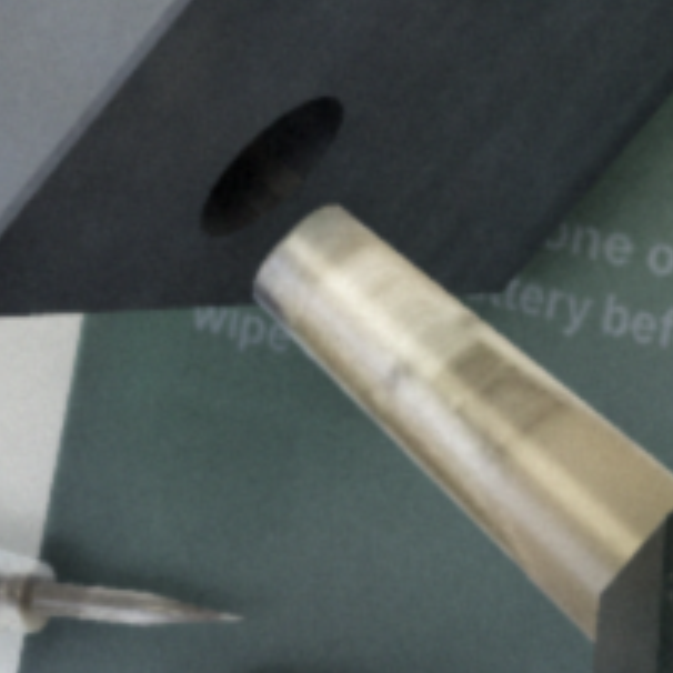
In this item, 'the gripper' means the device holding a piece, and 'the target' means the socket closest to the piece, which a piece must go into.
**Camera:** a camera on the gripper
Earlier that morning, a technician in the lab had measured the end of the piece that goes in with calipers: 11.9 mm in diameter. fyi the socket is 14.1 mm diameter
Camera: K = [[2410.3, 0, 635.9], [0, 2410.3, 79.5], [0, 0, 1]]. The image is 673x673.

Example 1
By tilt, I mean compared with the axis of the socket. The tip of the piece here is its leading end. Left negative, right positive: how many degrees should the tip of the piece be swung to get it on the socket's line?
3°
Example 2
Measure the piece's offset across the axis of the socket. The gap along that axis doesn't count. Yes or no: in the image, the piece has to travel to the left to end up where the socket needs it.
No
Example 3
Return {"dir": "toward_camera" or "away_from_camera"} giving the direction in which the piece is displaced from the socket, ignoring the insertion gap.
{"dir": "toward_camera"}
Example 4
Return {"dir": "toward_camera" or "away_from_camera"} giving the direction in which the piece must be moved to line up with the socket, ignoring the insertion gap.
{"dir": "away_from_camera"}
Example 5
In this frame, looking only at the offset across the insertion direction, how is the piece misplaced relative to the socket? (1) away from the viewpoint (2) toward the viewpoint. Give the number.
2
